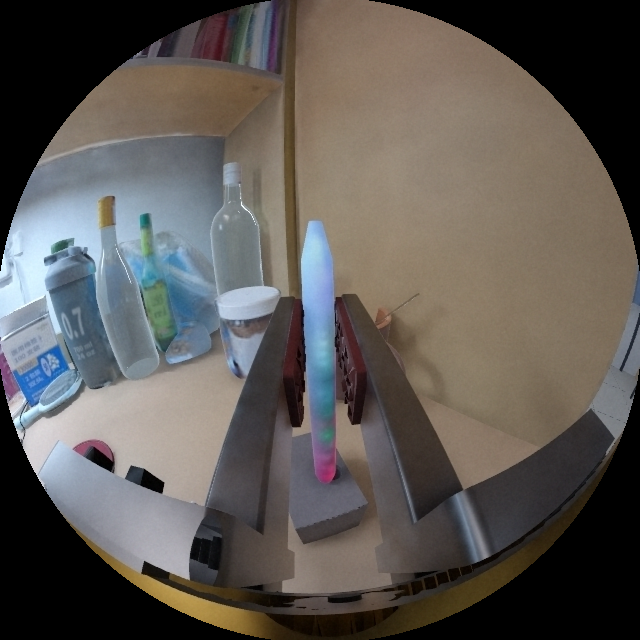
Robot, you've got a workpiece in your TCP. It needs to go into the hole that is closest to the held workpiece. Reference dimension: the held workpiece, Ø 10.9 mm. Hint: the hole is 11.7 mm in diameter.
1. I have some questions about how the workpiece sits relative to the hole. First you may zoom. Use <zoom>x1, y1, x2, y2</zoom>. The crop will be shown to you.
<zoom>260, 410, 360, 510</zoom>
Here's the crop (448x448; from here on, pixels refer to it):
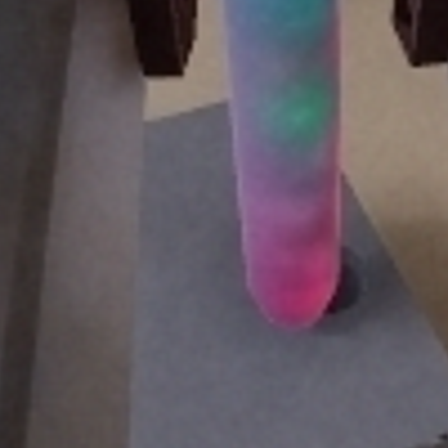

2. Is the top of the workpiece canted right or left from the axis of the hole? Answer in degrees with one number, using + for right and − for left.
-1

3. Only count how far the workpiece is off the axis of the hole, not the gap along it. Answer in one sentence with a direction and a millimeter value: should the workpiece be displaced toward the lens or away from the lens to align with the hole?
It should be displaced 5 mm away from the lens.

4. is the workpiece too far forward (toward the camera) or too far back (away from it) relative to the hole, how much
too far forward, 5 mm

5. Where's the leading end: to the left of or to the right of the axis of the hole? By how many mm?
Left, 4 mm

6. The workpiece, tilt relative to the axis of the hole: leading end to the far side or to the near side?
Near side
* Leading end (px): (293, 303)
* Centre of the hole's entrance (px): (322, 277)
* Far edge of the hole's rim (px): (322, 241)
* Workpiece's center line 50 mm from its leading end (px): (282, 28)
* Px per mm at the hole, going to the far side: 6.3
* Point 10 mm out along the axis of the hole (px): (323, 241)
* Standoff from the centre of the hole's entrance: 3 mm
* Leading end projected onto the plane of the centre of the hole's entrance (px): (293, 312)
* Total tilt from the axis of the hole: 5 degrees
